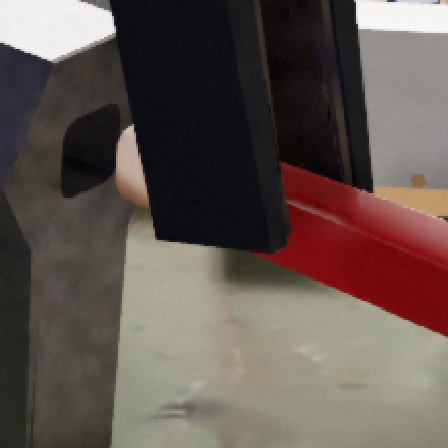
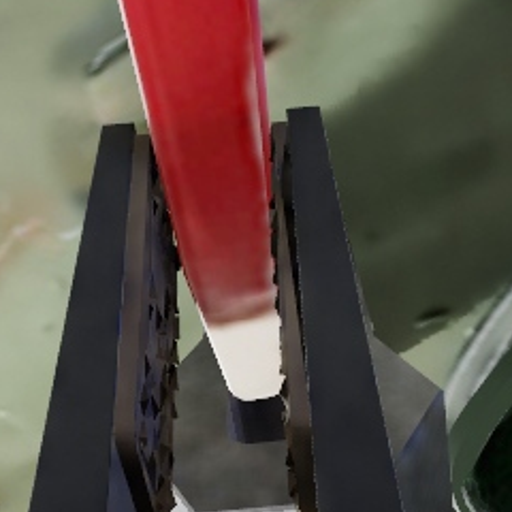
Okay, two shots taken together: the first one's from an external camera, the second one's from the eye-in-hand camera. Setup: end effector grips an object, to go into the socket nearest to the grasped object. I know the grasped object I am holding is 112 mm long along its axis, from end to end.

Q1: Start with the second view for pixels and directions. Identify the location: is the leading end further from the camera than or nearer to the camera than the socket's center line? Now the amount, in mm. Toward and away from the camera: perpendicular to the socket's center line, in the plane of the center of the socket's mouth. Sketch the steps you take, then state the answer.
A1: The second view: leading end at [259, 377], socket at [280, 405]
The first view: leading end at [126, 155], socket at [90, 150]
Let g be the gap along the axis, d the offset away from the second view's camera, and s the offset to the right in the second view
s ≈ -2.3 mm
In the second view it looks 4.4 mm out along the axis: 0.77 g + 0.64 d + 0.01 s = 4.4
In the first view it looks -1.6 mm across the axis (down is positive): 0.81 d + 0.59 s = -1.6
Solving: g = 6.0 mm, d = -0.3 mm
Answer: nearer, 0.3 mm

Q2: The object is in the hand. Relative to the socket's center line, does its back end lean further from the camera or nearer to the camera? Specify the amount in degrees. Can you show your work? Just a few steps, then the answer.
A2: If it were straight, the object would be seen about 52° from end-on
It's seen about 51° from end-on
Its back end leans 52 - 51 = 1° nearer to the camera, so its leading end points further from the camera
Answer: nearer, 1°

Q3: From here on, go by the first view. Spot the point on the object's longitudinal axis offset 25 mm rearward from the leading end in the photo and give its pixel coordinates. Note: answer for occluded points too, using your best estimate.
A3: [242, 199]

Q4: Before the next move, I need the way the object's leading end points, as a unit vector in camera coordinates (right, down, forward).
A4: [-0.79, -0.30, 0.54]

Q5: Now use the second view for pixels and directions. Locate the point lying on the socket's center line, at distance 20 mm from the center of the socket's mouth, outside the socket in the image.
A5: [261, 292]

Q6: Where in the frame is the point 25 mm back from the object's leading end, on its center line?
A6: [232, 229]

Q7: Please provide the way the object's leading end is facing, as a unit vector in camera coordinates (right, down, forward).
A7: [0.17, 0.85, 0.50]

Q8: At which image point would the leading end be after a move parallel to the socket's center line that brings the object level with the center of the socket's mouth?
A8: [265, 409]

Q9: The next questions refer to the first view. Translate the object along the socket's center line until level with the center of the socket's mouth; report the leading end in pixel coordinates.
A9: [99, 144]

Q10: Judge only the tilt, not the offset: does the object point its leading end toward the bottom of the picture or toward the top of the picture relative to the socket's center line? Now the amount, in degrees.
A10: down, 1°
